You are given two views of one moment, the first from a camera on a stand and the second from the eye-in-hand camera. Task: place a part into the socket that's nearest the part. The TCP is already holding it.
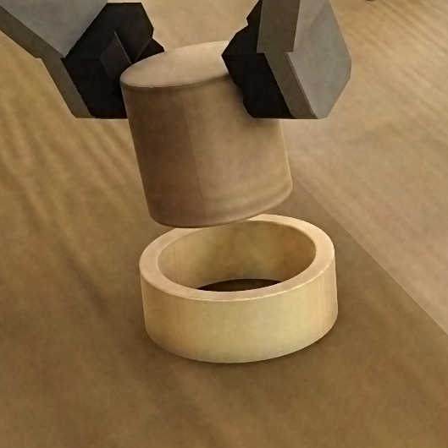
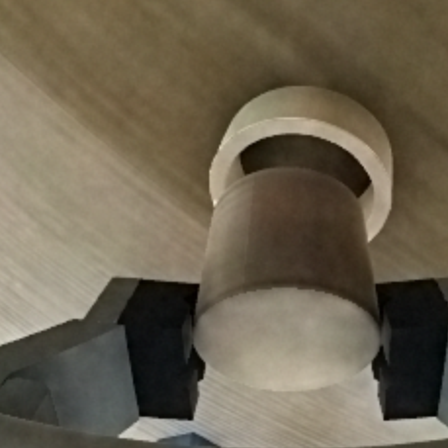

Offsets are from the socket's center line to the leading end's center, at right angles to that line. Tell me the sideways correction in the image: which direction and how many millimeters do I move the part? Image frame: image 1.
Right, 2.2 mm
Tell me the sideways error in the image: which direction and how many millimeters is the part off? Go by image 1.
Left, 2.2 mm
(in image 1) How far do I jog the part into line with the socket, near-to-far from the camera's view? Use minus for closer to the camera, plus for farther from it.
+3.6 mm
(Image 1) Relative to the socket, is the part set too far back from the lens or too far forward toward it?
Too far forward toward the lens, 3.6 mm.
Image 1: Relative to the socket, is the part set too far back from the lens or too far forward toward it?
Too far forward toward the lens, 3.6 mm.
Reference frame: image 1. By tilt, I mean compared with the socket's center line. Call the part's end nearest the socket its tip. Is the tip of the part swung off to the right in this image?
Yes.
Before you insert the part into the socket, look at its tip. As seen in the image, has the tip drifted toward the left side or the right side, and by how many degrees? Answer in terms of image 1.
The right side, 6.3 degrees
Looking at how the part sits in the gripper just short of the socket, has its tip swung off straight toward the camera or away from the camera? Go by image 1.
Its tip has swung 5.1° toward the camera.
